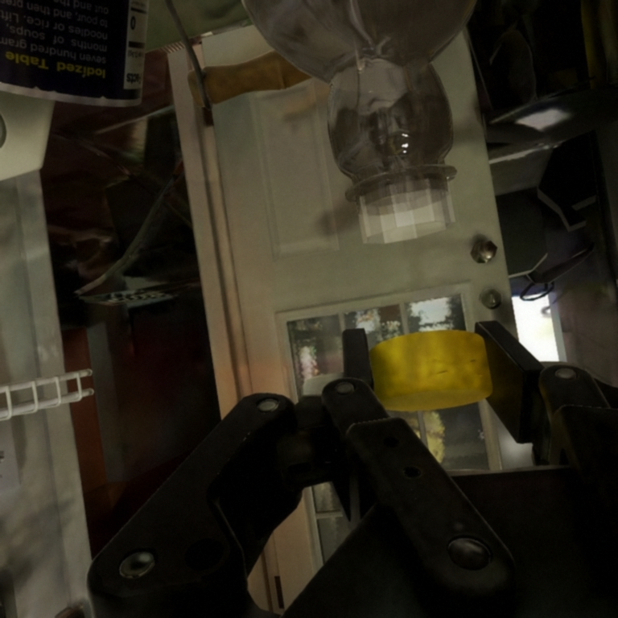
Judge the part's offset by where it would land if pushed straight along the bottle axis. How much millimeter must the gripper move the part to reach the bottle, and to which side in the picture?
0.6 mm to the right

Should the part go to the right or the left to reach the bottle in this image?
The right

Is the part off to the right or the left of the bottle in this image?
The left

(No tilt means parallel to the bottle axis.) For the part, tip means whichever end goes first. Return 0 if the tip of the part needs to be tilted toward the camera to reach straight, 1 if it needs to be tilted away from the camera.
0

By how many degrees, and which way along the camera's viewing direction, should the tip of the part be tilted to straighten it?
19° toward the camera

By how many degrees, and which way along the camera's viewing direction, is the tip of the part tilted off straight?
19° away from the camera
